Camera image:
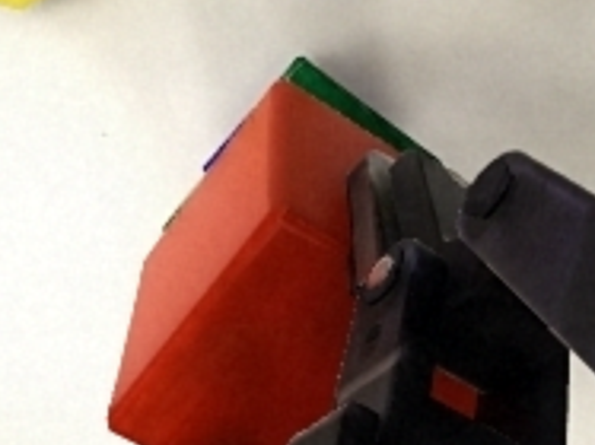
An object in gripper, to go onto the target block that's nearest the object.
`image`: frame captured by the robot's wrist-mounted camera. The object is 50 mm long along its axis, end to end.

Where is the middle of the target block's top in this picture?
(319, 221)
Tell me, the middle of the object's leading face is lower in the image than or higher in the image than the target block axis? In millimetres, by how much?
0 mm
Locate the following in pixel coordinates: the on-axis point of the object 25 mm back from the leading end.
(314, 310)
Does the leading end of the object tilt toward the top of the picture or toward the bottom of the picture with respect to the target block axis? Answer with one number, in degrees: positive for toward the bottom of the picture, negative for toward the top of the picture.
-20
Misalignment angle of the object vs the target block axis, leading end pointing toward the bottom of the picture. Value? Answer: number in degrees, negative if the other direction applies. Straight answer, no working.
-20
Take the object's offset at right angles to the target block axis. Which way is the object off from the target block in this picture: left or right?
left
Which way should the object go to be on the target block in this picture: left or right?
right
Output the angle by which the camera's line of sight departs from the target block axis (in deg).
10
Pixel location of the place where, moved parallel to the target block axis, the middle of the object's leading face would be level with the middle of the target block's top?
(310, 221)
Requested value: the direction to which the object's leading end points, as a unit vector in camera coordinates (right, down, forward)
[-0.01, -0.37, 0.93]
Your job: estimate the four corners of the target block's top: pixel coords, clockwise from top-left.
(305, 59), (479, 208), (332, 374), (158, 231)
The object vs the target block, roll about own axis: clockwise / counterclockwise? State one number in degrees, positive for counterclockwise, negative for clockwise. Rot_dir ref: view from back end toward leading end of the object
+6
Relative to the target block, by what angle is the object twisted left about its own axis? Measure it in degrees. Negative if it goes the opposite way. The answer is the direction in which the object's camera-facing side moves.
+6
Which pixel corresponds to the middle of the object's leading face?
(312, 237)
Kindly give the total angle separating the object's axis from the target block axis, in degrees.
20
